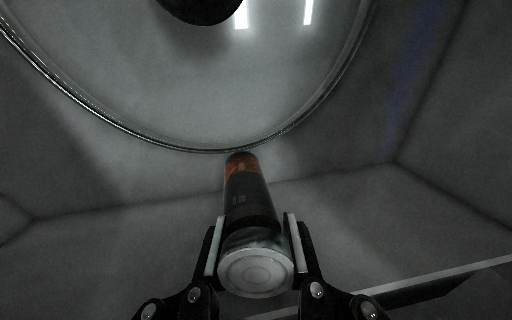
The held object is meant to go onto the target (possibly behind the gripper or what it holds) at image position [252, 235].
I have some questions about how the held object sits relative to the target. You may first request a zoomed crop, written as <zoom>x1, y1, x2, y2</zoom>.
<zoom>190, 180, 310, 300</zoom>
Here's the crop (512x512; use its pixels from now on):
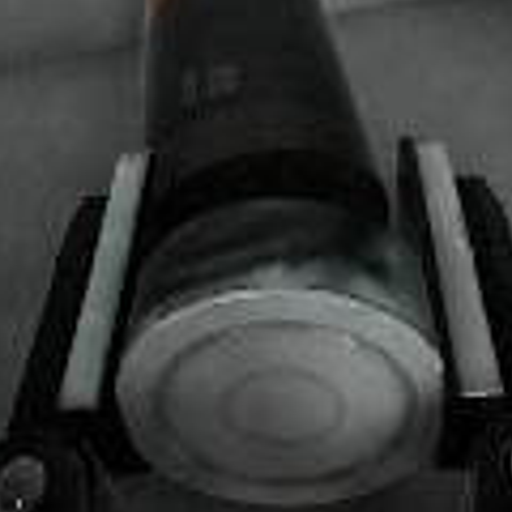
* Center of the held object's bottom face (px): (283, 308)
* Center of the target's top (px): (267, 237)
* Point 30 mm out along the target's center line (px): (301, 468)
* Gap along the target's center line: 13.5 mm
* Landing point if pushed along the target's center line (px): (269, 220)
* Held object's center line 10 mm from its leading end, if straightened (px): (296, 389)
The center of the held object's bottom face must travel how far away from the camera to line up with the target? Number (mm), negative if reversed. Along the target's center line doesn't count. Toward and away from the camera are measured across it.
4.3
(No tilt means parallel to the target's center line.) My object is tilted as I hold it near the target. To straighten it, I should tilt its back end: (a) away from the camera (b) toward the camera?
a
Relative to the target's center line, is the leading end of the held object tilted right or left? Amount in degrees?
Right, 9°
